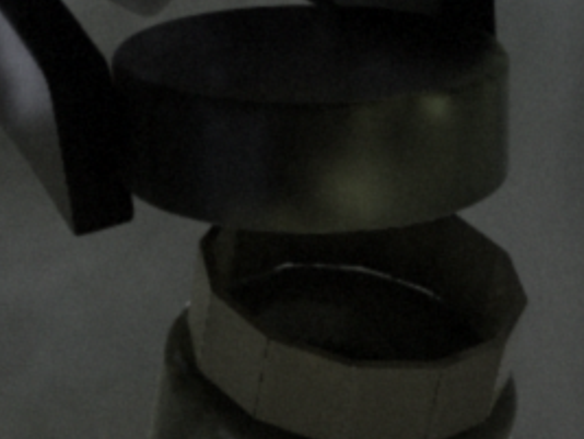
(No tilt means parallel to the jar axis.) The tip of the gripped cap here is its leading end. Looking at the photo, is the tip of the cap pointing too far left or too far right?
It's pointing too far right.

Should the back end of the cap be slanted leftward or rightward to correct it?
It should be slanted rightward.

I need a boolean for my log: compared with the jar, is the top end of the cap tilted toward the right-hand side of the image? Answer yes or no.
no

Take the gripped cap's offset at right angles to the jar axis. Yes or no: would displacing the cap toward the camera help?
Yes

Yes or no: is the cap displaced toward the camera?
No

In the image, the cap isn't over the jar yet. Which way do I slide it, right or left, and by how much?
Right, 7.8 mm

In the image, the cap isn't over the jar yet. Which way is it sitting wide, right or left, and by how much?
Left, 7.8 mm

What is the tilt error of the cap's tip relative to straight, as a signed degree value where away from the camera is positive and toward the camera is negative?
-12.2°
